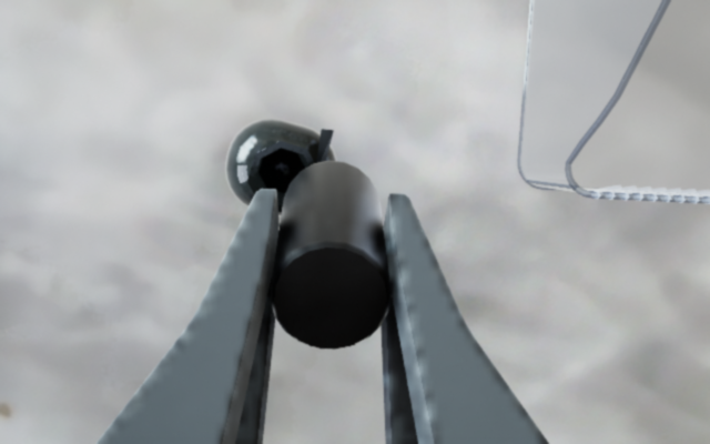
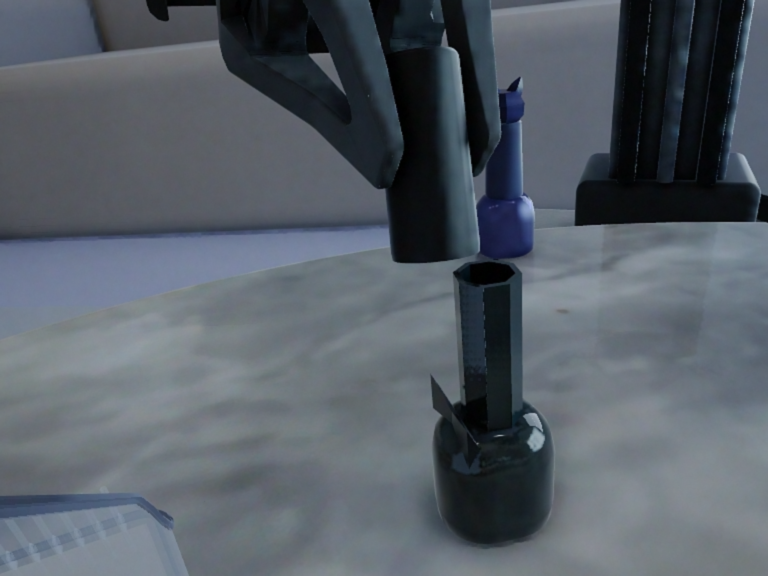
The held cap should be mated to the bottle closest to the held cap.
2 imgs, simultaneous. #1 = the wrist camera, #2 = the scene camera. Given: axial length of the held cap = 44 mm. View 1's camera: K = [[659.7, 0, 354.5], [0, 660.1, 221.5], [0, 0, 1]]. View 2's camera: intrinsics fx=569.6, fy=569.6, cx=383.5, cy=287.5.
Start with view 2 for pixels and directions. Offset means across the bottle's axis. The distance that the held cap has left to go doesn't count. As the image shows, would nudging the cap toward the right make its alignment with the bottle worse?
No
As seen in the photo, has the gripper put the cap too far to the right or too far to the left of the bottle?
It has put it too far to the left.
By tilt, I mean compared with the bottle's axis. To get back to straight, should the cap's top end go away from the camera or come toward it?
Toward
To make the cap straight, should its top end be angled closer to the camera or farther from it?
It should be angled closer to the camera.
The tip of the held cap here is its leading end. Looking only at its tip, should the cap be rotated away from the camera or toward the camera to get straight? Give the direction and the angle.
Away from the camera, 14°
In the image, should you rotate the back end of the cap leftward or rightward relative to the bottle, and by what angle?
Rightward, 3°
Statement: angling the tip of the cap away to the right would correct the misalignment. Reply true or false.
false
